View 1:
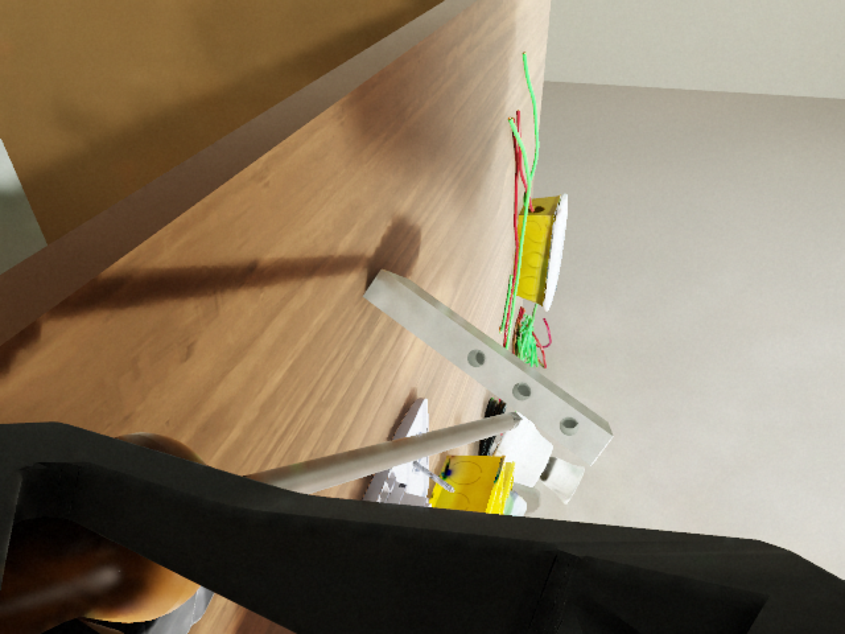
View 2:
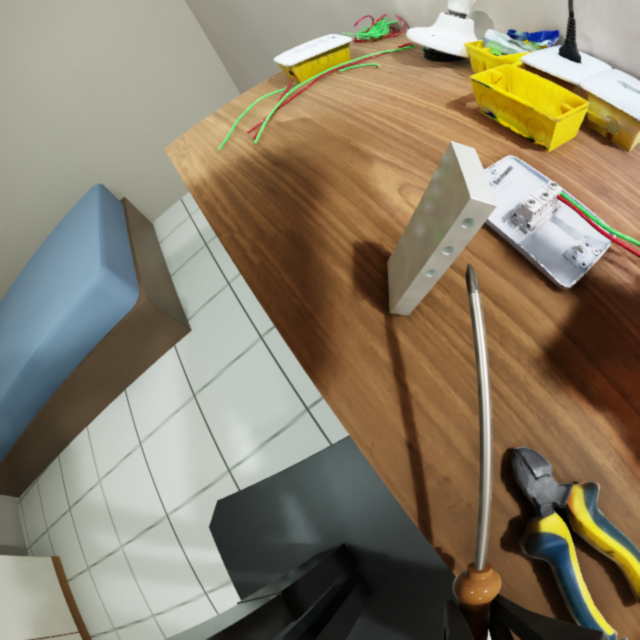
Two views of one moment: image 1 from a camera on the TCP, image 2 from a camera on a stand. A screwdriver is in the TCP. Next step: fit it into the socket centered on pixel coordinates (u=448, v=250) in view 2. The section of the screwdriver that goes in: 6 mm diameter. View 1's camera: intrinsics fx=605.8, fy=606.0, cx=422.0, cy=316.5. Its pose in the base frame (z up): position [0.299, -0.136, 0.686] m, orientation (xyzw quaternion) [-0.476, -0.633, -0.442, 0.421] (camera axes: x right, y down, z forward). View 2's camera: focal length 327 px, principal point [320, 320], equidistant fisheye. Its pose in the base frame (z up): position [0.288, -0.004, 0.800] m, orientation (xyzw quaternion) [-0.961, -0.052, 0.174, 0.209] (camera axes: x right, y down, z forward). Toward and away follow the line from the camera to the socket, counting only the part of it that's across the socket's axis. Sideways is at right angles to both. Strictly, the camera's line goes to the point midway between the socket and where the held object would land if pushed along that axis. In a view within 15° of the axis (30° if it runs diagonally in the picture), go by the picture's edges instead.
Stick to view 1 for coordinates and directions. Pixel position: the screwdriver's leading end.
[520, 418]
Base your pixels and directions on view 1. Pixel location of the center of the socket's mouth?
[521, 391]
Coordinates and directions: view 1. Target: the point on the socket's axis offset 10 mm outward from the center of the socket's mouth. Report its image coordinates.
[519, 393]
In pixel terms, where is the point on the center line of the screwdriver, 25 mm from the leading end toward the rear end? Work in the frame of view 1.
[495, 425]
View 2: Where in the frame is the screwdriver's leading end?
[469, 263]
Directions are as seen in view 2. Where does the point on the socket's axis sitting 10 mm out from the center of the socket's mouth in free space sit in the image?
[451, 267]
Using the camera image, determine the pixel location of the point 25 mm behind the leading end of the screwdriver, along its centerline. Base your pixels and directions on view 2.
[477, 316]
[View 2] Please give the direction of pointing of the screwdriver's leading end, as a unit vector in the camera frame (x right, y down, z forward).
[-0.03, -0.98, 0.22]
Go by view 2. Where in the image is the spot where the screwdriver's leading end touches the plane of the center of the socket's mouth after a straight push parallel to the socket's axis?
[465, 246]
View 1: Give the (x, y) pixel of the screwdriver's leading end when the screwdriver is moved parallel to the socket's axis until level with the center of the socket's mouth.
[523, 415]
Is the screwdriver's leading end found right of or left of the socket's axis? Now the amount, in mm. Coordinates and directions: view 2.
8.8 mm right
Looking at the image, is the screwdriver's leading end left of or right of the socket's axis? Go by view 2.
right
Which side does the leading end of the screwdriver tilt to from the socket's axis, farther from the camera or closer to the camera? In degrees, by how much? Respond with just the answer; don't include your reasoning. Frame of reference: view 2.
13° closer
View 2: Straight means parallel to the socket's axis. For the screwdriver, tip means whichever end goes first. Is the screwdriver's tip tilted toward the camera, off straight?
Yes.
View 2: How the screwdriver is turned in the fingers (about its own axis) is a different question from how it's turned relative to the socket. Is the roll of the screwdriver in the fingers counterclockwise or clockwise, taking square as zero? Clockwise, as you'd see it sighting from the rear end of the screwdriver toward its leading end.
clockwise
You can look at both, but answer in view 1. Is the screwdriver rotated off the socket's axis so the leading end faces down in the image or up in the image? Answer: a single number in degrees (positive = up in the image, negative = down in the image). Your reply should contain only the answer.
-1
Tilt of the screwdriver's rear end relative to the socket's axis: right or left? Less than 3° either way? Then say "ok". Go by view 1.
left
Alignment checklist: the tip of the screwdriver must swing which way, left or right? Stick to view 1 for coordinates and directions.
left
